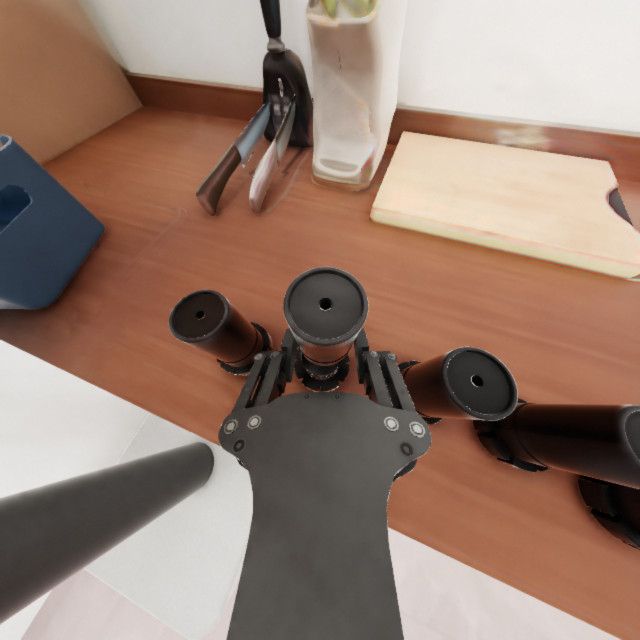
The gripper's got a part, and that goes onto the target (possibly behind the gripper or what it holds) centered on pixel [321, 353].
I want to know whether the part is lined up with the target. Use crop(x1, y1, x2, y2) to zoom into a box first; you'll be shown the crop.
crop(250, 250, 400, 400)
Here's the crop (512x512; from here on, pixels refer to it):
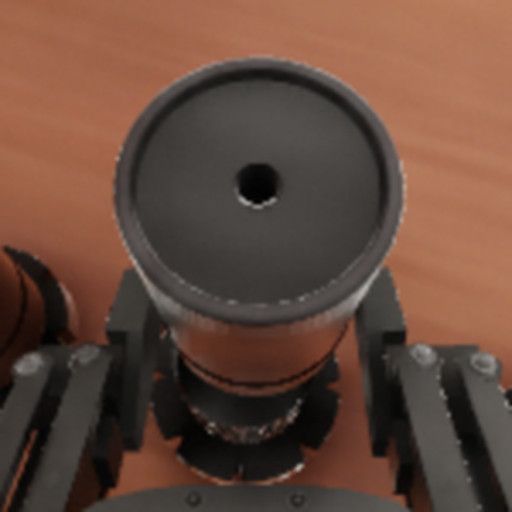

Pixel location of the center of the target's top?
x=245, y=354

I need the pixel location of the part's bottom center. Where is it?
x=255, y=306

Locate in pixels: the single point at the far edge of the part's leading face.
x=253, y=223

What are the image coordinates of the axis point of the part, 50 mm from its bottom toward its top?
x=256, y=239

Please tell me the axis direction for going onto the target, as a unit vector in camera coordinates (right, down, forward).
[0.02, 0.42, 0.91]

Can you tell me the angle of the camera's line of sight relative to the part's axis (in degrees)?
13.2°

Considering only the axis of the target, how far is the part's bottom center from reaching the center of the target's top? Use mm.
Can't tell exactly from nearly end-on: about 0 to 15 mm. A side view would help.

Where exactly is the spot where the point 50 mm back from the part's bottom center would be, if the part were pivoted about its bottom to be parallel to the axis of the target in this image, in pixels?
x=256, y=214

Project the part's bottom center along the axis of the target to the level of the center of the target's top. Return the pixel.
x=254, y=314

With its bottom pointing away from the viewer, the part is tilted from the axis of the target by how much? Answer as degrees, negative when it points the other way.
5.4

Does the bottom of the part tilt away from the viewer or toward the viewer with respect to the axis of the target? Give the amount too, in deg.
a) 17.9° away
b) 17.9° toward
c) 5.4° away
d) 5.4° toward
c

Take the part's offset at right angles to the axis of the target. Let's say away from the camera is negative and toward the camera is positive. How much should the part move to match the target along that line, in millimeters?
+10.5 mm
